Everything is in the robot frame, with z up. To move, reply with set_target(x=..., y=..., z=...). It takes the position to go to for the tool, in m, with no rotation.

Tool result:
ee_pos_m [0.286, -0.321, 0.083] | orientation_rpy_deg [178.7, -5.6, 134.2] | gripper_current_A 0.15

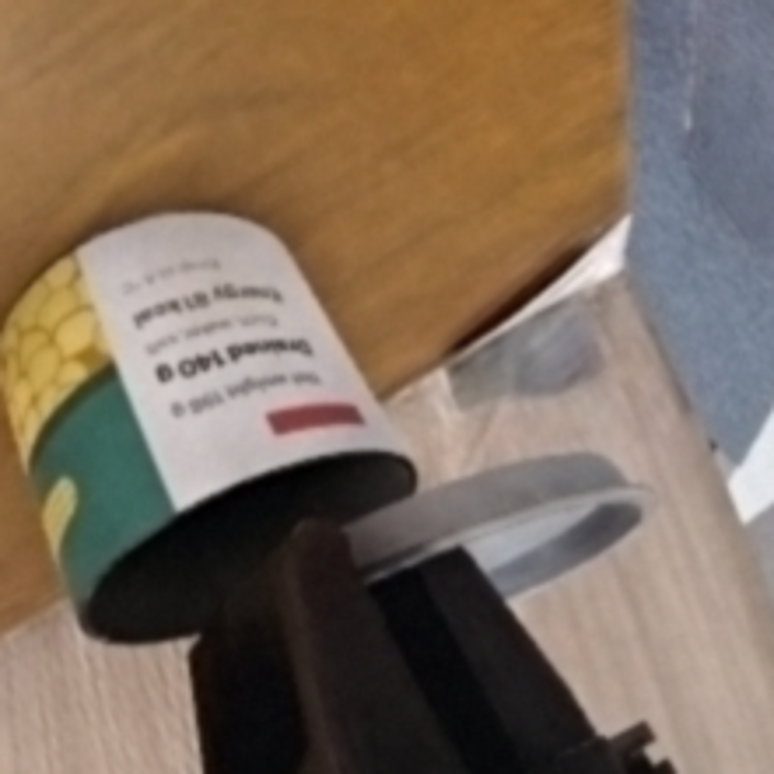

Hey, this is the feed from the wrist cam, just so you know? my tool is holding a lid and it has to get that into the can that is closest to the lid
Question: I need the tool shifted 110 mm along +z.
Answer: set_target(x=0.286, y=-0.321, z=0.193)
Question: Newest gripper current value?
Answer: 0.15 A
